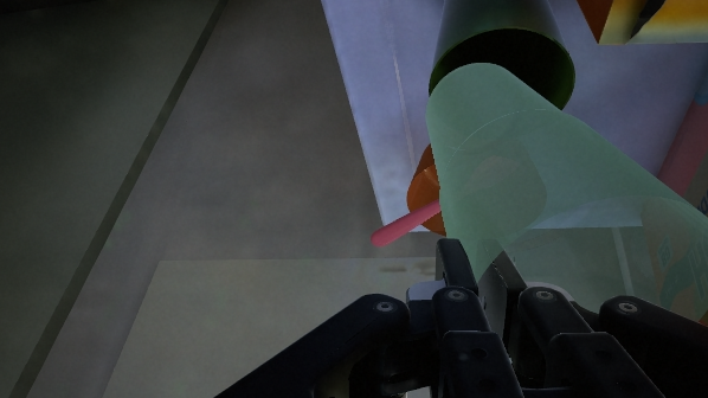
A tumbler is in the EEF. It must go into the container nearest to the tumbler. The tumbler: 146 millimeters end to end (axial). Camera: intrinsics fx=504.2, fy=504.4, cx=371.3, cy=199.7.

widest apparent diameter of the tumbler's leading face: 100 px
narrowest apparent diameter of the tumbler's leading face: 85 px
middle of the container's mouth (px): (499, 89)
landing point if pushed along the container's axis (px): (473, 94)
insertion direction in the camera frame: [0.10, -0.78, 0.61]
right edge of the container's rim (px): (573, 81)
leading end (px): (473, 109)
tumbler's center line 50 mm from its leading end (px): (500, 153)

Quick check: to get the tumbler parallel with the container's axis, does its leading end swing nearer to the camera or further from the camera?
nearer

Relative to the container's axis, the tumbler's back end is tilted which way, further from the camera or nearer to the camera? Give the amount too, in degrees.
nearer, 16 degrees

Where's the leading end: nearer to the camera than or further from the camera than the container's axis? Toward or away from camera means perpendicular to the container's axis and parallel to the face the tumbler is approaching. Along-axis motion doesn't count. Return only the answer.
further

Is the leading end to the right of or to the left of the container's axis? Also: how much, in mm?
left, 14.5 mm

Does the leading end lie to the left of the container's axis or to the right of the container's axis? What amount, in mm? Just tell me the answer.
left, 14.5 mm
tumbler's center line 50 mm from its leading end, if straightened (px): (475, 179)

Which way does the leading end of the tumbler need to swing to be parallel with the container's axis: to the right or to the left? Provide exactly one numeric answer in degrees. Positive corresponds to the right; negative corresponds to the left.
14
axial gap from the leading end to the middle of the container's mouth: 12.0 mm
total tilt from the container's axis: 21 degrees
